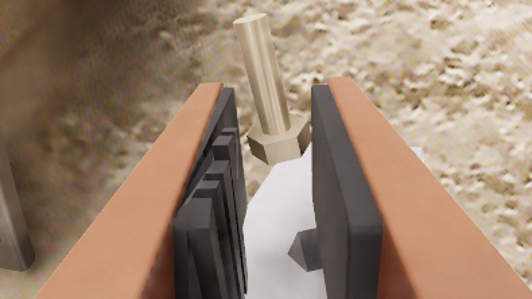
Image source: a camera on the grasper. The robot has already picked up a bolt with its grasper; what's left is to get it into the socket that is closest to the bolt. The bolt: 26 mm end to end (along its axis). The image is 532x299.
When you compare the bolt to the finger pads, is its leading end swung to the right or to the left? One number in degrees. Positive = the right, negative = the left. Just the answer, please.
9.9

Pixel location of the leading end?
(281, 147)

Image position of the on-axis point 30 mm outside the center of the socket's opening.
(293, 143)

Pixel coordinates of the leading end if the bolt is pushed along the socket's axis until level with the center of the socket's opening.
(309, 260)

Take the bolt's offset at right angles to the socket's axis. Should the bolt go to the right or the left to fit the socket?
It should go to the right.

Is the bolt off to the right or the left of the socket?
It's off to the left.

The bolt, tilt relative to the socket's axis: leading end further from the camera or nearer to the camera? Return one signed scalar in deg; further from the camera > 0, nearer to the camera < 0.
-0.2

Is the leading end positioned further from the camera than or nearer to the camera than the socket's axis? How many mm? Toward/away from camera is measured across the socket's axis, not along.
3.2 mm nearer

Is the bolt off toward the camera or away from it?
toward

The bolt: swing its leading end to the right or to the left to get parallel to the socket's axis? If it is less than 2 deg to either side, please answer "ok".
ok

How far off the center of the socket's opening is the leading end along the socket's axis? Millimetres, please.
31.7 mm

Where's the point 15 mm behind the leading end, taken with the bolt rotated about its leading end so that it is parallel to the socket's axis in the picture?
(265, 77)
